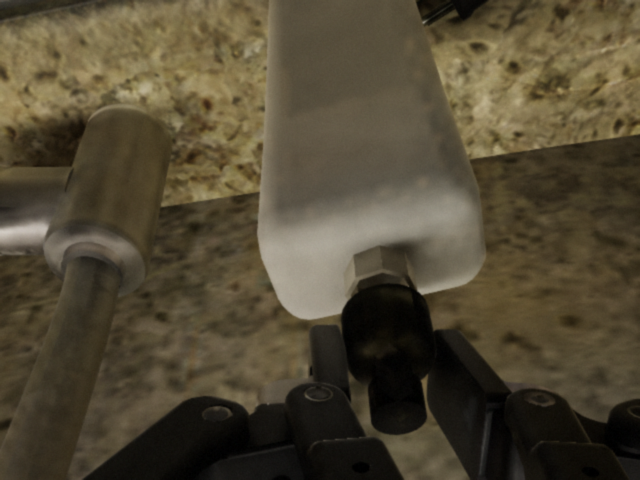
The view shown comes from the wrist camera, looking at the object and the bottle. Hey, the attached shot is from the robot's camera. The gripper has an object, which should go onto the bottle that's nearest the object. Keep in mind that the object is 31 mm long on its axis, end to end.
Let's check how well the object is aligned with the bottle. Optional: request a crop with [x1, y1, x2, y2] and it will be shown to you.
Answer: [240, 180, 510, 450]
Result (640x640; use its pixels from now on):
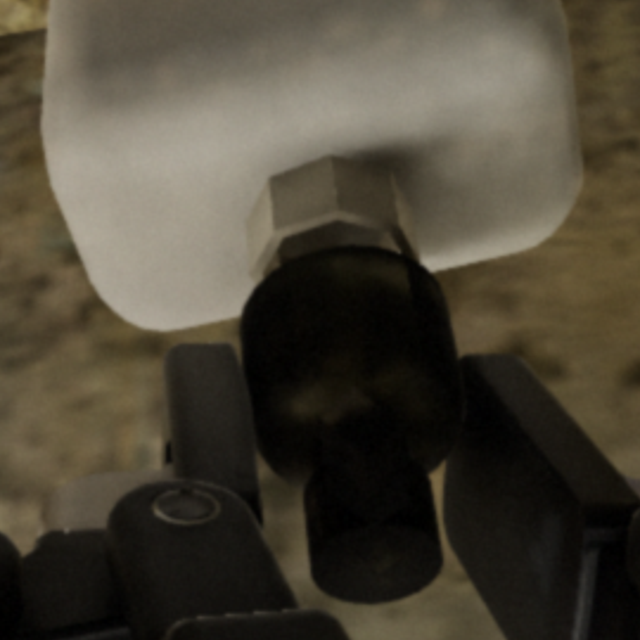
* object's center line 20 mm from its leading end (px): (364, 476)
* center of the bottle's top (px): (335, 270)
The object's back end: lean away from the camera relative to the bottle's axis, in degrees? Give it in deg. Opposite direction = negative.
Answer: +2
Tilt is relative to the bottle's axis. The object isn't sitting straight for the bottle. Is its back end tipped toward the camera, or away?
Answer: Away
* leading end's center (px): (343, 320)
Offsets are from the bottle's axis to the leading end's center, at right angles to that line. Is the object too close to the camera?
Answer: Yes.
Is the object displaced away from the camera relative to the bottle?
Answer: No
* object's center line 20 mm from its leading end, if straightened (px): (363, 472)
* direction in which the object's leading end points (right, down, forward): [-0.04, -0.71, 0.70]
